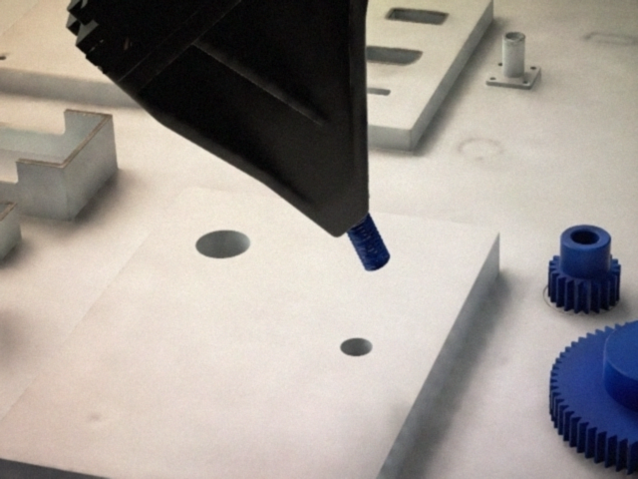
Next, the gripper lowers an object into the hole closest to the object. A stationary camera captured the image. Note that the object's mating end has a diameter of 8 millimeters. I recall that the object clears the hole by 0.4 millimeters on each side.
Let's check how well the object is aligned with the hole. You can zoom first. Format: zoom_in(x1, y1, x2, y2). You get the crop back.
zoom_in(230, 170, 460, 400)
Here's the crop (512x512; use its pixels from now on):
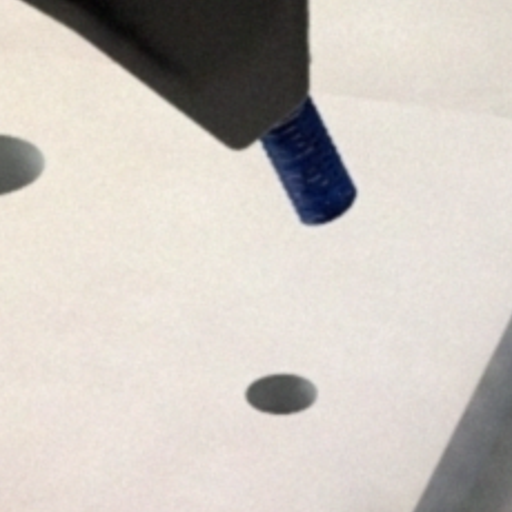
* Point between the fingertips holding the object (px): (275, 87)
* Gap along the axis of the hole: 28 mm
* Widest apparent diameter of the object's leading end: 65 px
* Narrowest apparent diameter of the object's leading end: 32 px
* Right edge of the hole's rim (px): (317, 392)
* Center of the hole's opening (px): (282, 393)
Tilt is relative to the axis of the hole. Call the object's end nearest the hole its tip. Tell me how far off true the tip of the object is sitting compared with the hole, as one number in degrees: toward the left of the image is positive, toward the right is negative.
-22°
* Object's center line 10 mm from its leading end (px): (297, 142)
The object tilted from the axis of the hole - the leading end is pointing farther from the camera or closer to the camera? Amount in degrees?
0°
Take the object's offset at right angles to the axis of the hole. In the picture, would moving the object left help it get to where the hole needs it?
Yes
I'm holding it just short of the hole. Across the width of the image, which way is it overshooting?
To the right.
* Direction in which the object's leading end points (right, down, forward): [0.40, 0.78, 0.48]
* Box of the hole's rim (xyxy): [246, 374, 317, 413]
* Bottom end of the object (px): (328, 206)
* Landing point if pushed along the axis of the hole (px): (333, 394)
